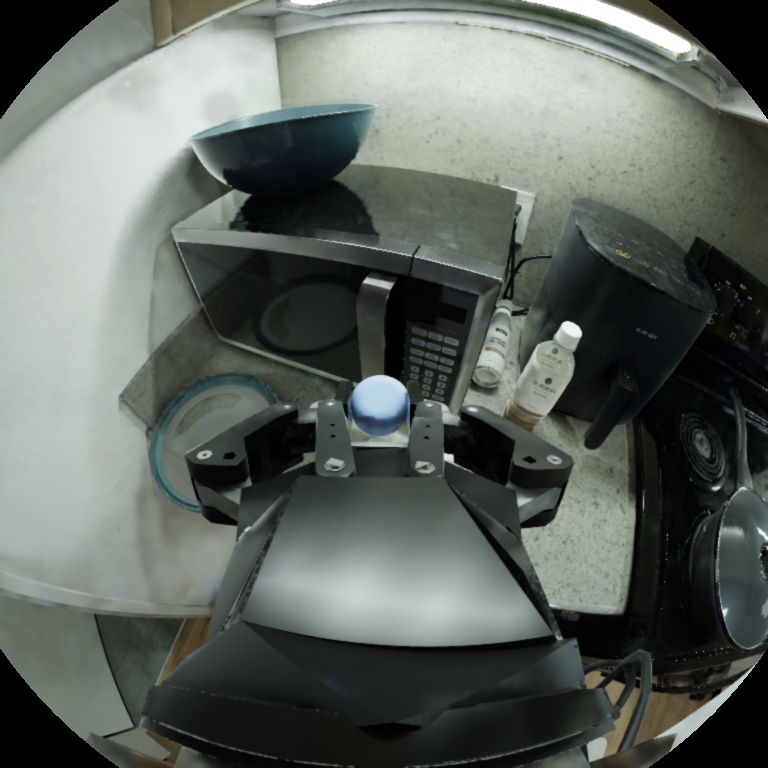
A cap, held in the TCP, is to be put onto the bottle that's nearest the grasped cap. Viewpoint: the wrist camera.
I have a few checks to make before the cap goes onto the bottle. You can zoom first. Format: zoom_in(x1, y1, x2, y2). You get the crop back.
zoom_in(290, 350, 450, 510)
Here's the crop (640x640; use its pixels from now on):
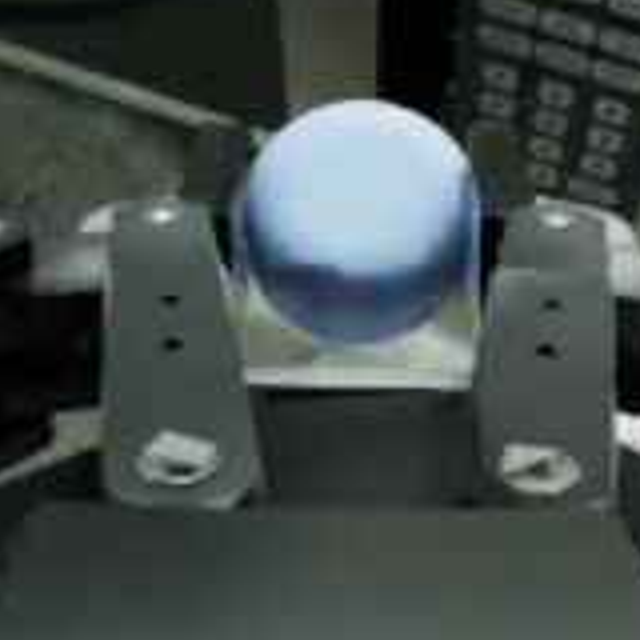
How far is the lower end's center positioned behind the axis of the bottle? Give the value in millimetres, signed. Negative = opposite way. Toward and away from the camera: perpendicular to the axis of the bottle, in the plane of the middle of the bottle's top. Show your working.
Lower end at [360, 241], bottle at [361, 418]
Gap along the axis ≈ 34.3 mm
Pushed straight on, it lands at [361, 351]
Its miss has a component of 67.2 px away from the viewer
Scale that way ≈ 5.45 px/mm
Offset = 67.2 / 5.45 = 12.3 mm
Final answer: 12.3
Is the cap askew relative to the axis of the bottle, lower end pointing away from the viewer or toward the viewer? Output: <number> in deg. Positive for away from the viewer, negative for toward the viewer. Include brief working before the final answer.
Lower end at [360, 241]
10 mm back along its center line: [360, 209]
If it were straight, that would be at [360, 202]
The difference has a component of 6.6 px toward the viewer
At about 6.06 px/mm, that's 6.6 / 6.06 = 1.1 mm
Its back end leans asin(1.1 / 10) = 6° that way, so its lower end points away from the viewer
Final answer: 6
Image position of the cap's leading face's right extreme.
[473, 240]
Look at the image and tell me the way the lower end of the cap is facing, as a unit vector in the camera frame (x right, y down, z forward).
[-0.01, 0.51, 0.86]
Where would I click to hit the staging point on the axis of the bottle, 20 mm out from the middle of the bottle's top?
[360, 363]
